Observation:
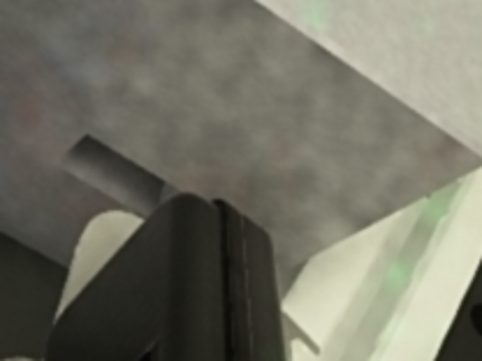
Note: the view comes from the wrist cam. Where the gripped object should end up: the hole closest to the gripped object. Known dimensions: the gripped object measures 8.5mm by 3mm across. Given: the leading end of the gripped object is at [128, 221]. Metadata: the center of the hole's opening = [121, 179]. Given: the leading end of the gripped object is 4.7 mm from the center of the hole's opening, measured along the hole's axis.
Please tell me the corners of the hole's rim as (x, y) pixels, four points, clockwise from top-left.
[53, 163], [87, 133], [189, 195], [152, 221]
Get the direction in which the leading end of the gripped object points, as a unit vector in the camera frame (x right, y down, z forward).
[0.19, -0.78, 0.60]
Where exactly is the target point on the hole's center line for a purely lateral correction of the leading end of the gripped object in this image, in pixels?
[108, 215]
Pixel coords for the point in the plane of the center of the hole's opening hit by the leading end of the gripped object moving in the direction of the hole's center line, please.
[140, 185]
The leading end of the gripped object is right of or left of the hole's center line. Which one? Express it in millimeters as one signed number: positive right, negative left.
2
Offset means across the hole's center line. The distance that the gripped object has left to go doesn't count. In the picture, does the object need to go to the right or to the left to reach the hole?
It needs to go to the left.
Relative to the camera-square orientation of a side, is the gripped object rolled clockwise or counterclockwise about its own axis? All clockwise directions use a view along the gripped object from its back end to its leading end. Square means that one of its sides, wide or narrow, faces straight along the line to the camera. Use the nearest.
Clockwise
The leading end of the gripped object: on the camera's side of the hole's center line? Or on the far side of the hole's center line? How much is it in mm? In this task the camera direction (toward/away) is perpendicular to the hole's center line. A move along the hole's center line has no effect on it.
0 mm
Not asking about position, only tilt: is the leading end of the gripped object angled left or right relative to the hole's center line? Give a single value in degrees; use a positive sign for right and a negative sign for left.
-2
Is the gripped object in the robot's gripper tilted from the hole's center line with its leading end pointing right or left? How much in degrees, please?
Left, 2 degrees
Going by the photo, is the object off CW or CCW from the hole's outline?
It's off 15° CCW.
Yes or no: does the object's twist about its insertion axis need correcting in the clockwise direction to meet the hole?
Yes
